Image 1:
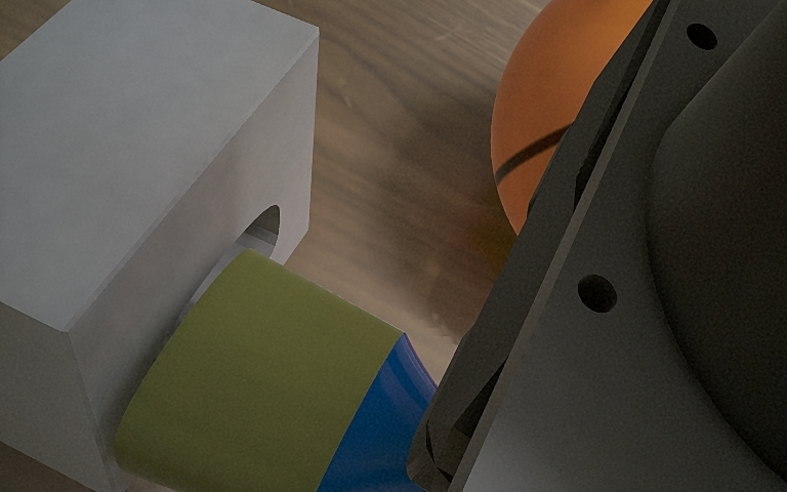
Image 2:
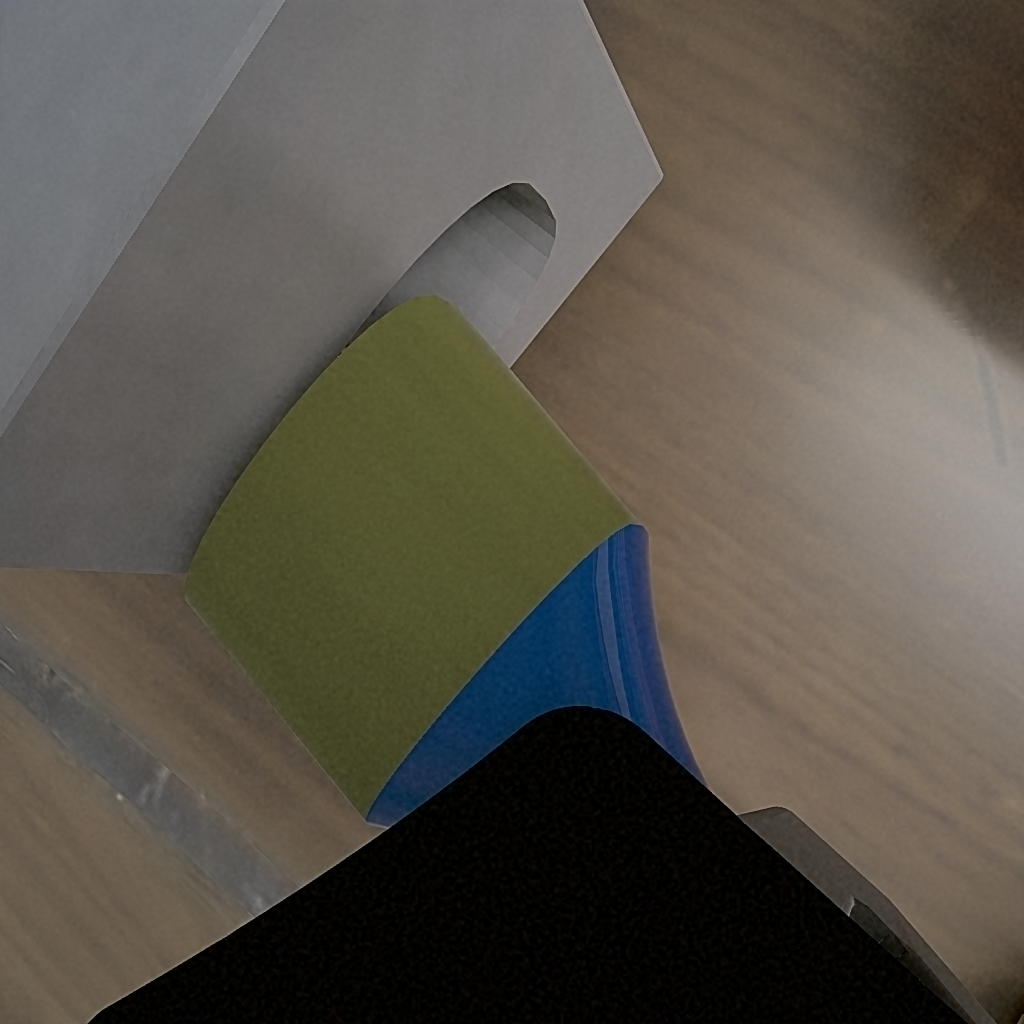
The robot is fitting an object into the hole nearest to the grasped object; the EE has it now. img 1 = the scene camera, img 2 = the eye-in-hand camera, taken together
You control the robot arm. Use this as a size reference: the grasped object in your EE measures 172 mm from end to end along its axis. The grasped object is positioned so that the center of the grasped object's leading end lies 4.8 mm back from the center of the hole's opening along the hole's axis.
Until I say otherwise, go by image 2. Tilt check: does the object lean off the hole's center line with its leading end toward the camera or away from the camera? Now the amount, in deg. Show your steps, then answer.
If it were straight, the object would be seen about 56° from end-on
It's seen about 53° from end-on
Its tail end leans 56 - 53 = 3° toward the camera, so its leading end points away from the camera
Answer: away, 3°
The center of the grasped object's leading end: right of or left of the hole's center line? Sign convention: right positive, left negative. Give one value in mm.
-18.7
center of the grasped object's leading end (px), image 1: (192, 353)
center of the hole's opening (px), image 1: (219, 300)
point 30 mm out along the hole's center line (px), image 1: (338, 356)
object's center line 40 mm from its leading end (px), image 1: (369, 430)
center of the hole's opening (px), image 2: (418, 359)
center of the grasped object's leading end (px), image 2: (333, 467)
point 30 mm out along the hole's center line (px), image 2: (562, 497)
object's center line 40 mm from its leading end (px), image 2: (528, 683)
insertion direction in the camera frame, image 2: [-0.65, -0.66, 0.38]
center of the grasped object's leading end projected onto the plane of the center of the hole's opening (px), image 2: (314, 445)
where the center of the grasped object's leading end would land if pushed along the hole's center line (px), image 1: (172, 344)
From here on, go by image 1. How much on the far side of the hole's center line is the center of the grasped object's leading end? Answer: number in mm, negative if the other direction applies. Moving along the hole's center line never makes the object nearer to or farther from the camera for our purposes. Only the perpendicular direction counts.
-14.1
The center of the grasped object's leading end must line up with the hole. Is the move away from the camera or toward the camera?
away
